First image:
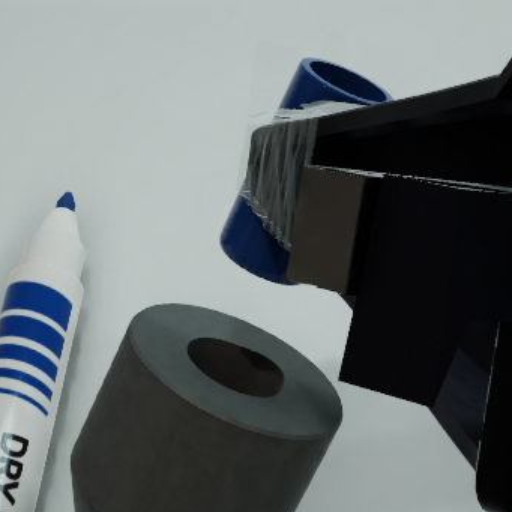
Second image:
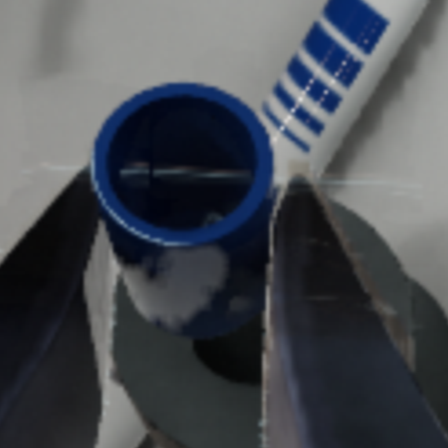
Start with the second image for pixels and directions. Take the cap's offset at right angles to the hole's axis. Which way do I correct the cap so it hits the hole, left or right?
right
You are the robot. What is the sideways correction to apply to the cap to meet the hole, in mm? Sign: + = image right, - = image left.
+6 mm
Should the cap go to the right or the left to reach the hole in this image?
The right
